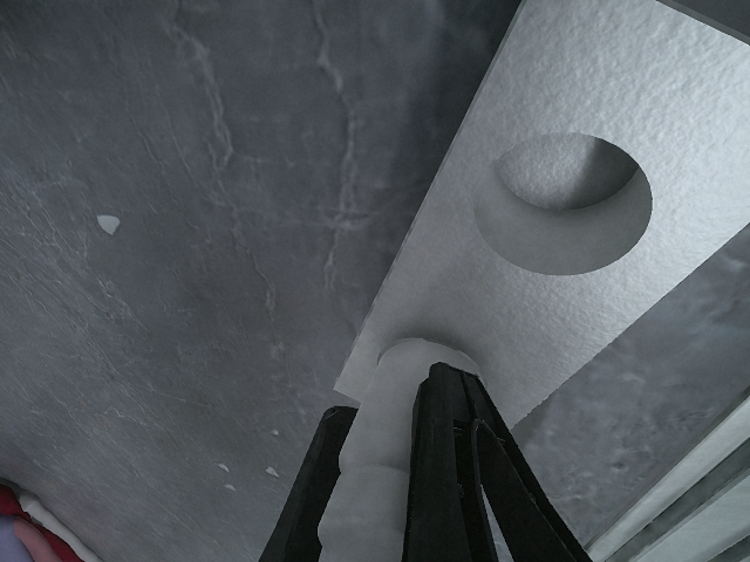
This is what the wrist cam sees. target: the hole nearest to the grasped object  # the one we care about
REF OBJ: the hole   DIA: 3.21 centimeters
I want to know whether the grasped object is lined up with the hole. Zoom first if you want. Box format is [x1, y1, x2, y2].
[240, 142, 660, 562]
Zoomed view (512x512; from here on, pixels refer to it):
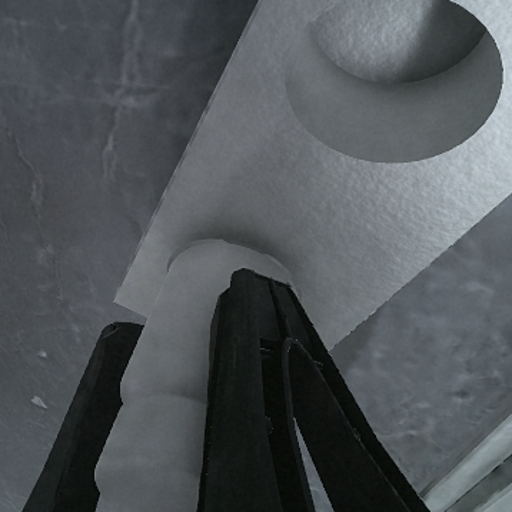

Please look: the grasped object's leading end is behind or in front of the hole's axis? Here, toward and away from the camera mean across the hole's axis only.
In front

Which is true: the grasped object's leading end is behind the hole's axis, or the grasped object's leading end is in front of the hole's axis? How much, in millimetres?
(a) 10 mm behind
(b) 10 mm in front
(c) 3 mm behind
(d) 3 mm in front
d

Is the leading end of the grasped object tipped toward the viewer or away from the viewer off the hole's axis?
Away
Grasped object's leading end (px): (233, 287)
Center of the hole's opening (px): (232, 287)
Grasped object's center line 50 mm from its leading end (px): (167, 500)
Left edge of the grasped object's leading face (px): (173, 267)
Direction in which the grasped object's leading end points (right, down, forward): [0.30, -0.56, 0.77]
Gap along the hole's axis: 2 mm
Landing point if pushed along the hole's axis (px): (235, 280)
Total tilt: 6°
